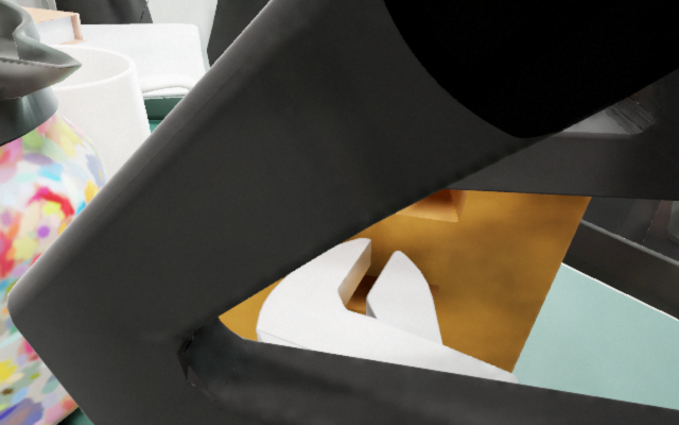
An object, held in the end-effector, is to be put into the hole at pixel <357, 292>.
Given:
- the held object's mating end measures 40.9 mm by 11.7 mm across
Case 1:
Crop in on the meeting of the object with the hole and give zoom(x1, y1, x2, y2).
zoom(230, 60, 570, 400)
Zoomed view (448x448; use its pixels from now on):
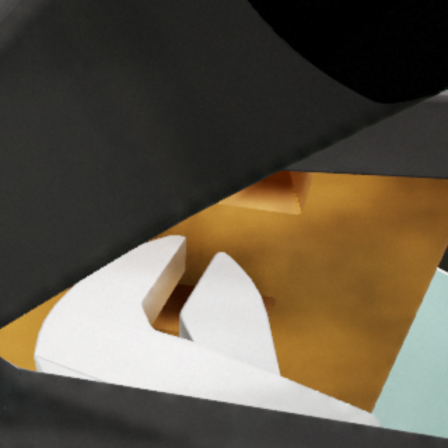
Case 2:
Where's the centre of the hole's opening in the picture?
(168, 307)
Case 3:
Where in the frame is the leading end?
(169, 251)
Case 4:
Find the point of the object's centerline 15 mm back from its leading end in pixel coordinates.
(167, 317)
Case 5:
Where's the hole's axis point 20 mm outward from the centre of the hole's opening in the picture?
(166, 380)
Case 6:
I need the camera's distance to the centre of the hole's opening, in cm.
13.5 cm
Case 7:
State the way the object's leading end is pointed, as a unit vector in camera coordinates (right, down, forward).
[0.05, -0.69, 0.72]
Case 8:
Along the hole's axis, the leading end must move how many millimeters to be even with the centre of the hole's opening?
2.4 mm
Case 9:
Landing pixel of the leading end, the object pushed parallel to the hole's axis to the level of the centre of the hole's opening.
(169, 244)
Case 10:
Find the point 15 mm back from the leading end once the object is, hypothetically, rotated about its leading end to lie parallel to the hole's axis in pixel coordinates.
(167, 303)
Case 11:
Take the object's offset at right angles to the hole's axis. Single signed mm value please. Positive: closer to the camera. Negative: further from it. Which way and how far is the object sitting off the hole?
15.3
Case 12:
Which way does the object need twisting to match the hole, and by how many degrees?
Clockwise, 7.8°
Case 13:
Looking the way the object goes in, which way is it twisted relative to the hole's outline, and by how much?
Counterclockwise, 7.8°
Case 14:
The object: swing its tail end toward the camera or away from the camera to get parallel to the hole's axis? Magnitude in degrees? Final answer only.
12.9 deg toward
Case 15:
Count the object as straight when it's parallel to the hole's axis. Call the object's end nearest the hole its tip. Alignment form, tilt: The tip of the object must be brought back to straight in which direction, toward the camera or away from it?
The tip must be brought back 12.9° away from the camera.
